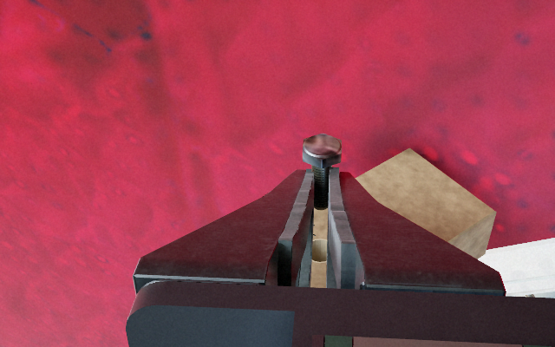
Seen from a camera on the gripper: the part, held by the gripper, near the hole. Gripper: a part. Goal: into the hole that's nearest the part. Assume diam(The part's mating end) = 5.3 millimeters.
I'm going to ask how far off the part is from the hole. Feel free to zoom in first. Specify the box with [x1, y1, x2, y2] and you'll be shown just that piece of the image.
[200, 110, 430, 340]
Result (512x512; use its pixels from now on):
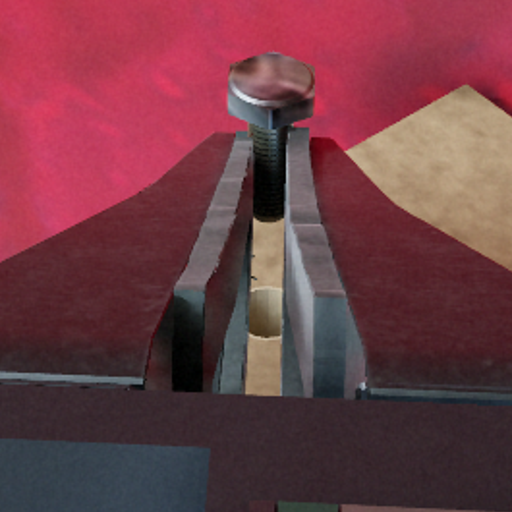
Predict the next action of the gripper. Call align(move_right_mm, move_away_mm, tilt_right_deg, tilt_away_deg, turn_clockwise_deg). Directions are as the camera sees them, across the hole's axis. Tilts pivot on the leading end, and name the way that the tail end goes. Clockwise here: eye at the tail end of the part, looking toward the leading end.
align(-0.1, 2.5, -1, -4, 0)
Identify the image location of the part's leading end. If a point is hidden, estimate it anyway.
(268, 211)
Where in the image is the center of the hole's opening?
(266, 312)
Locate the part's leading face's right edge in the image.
(290, 211)
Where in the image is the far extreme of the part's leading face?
(268, 196)
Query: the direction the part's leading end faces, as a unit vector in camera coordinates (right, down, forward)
[0.02, 0.78, 0.63]
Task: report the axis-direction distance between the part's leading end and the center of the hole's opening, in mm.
22.1
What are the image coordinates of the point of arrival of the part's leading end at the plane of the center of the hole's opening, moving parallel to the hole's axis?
(267, 327)
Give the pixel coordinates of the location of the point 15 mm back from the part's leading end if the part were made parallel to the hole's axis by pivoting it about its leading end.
(269, 120)
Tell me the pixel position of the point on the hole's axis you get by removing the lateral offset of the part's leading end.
(267, 196)
